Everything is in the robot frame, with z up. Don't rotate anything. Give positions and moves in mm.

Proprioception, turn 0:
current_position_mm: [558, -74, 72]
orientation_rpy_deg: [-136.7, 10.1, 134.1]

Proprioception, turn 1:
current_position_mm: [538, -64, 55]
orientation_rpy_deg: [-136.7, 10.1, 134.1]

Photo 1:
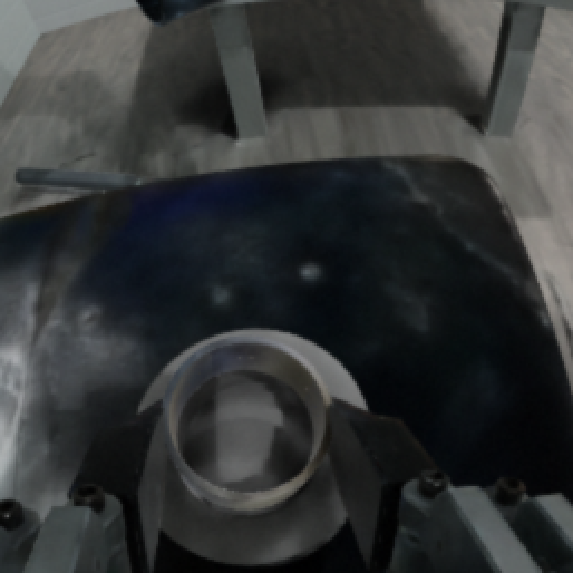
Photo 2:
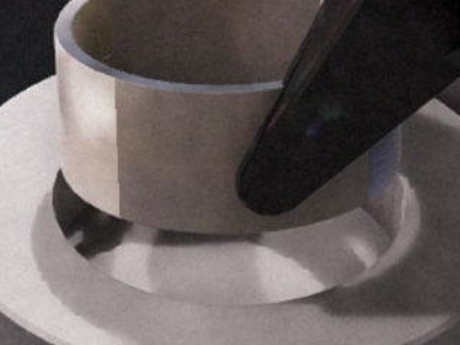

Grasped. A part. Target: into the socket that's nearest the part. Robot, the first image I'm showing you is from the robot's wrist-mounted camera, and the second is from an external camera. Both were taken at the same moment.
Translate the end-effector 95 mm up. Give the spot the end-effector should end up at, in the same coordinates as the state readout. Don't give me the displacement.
[538, -64, 150]
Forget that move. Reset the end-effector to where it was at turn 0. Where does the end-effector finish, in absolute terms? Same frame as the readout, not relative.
[558, -74, 72]
